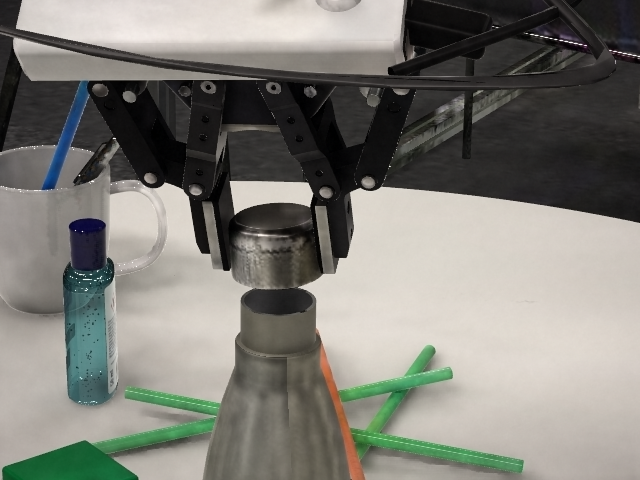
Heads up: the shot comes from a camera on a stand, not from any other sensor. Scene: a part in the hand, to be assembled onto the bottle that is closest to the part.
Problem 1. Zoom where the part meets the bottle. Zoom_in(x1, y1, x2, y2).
zoom_in(200, 170, 360, 330)
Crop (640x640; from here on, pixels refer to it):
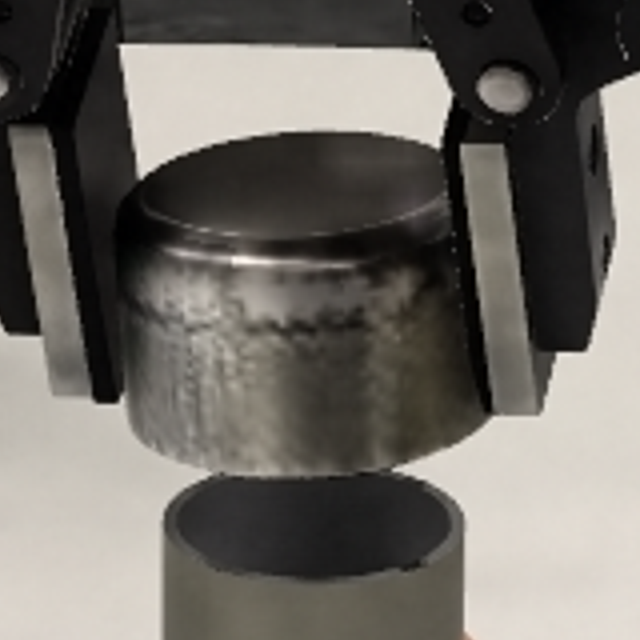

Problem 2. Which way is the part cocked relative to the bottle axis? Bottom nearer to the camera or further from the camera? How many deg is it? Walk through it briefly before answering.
If it were straight, the part would be seen about 67° from end-on
It's seen about 68° from end-on
Its top leans 68 - 67 = 1° further from the camera, so its bottom points nearer to the camera
Final answer: 1 degree nearer

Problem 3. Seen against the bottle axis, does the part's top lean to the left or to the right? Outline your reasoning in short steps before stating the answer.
Bottom at [315, 418]
20 mm back along its center line: [303, 240]
If it were straight, that would be at [315, 242]
The difference has a component of 12.7 px to the left
At about 9.62 px/mm, that's 12.7 / 9.62 = 1.3 mm
Its top leans asin(1.3 / 20) = 4° that way, so its bottom points to the right
Final answer: left

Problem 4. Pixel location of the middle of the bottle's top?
[313, 520]

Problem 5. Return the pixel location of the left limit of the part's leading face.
[128, 429]

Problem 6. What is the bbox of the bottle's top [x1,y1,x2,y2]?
[163, 460, 463, 583]

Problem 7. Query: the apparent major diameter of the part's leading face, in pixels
371

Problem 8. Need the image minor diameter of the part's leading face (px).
137

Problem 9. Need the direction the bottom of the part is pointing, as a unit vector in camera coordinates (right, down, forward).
[0.05, 0.93, 0.36]

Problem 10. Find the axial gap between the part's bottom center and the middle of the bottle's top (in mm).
11.7

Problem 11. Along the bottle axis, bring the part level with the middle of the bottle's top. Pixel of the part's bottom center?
[314, 520]
